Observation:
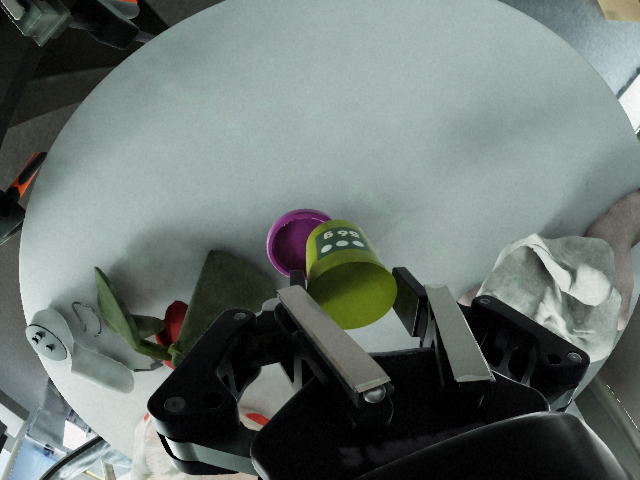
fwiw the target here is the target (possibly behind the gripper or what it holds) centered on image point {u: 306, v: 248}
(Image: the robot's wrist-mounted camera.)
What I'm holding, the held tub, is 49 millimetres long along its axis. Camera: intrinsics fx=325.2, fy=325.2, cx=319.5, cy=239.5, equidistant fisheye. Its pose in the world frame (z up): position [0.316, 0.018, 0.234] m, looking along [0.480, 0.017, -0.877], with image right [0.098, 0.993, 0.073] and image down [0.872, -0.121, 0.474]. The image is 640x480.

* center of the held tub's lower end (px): (336, 244)
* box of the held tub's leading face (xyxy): [306, 218, 365, 267]
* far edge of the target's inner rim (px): (311, 276)
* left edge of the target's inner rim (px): (273, 253)
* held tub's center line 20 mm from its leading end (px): (340, 263)
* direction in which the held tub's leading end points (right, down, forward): [-0.09, -0.54, 0.83]
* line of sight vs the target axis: 30°
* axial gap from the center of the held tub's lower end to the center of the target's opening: 3.7 mm
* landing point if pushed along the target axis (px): (335, 241)
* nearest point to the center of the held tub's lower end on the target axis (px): (306, 251)
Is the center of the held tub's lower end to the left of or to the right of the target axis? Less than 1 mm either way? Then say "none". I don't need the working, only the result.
right
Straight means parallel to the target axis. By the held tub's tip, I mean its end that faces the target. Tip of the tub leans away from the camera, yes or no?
No
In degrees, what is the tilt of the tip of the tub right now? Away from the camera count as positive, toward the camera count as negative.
-5°
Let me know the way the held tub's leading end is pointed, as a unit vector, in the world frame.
[-0.08, -0.01, -1.00]
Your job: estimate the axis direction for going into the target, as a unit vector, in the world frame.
[0.00, 0.00, -1.00]
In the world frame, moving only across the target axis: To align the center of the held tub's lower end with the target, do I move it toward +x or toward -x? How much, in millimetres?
2.6 mm +x
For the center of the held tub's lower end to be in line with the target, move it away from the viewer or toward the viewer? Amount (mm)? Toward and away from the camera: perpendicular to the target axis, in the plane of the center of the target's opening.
2.0 mm away
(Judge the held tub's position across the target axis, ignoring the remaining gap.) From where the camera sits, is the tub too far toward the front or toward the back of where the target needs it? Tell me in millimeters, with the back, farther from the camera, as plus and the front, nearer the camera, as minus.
-2.0 mm
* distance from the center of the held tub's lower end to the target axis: 19.1 mm
